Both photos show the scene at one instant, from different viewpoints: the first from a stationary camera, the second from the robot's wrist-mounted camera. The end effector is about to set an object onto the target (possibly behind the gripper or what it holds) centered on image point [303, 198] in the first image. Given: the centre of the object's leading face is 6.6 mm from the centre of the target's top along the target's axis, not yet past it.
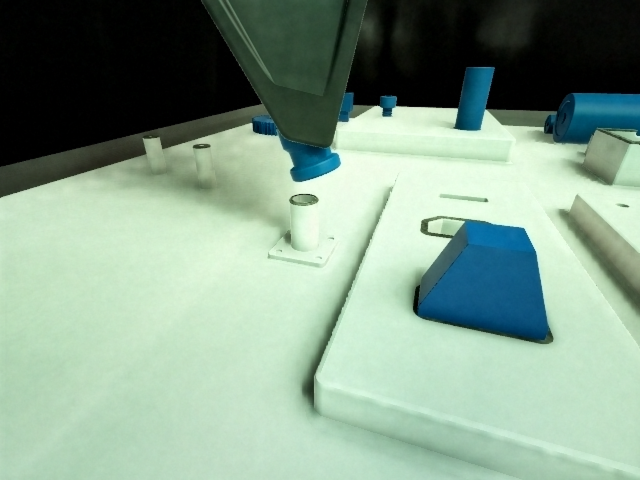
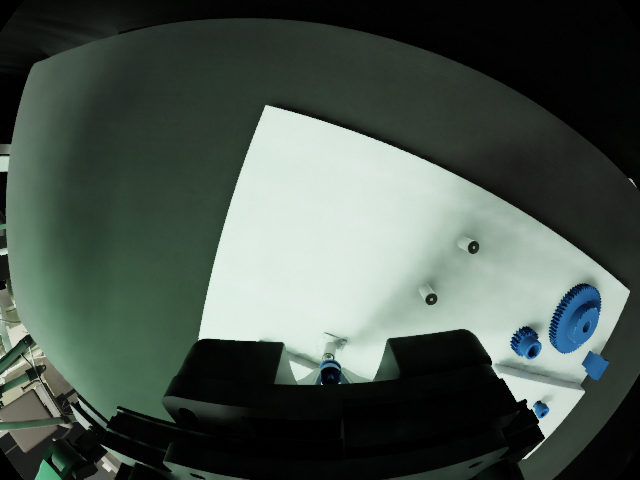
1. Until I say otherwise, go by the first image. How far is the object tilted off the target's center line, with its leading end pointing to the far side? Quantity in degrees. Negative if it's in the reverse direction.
-7
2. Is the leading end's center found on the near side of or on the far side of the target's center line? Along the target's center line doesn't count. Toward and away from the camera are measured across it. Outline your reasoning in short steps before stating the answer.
The first image: leading end at [317, 173], target at [303, 198]
The second image: leading end at [330, 369], target at [328, 358]
Let g be the gap along the axis, d the offset away from the first image's camera, and s the offset to the right in the first image
s ≈ 3.9 mm
In the first image it looks 7.0 mm out along the axis: 0.93 g + 0.36 d - 0.01 s = 7.0
In the second image it looks 2.8 mm across the axis (right is positive): 0.99 d + 0.15 s = 2.8
Solving: g = 6.7 mm, d = 2.2 mm
Answer: far side
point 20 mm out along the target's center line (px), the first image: [302, 124]
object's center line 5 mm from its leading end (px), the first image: [311, 155]
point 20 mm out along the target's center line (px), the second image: [324, 376]
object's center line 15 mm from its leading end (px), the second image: [330, 377]
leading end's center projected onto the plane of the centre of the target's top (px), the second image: [331, 363]
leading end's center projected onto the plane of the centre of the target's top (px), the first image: [317, 195]
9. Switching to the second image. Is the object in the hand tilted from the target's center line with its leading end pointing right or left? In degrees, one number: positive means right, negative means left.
-4
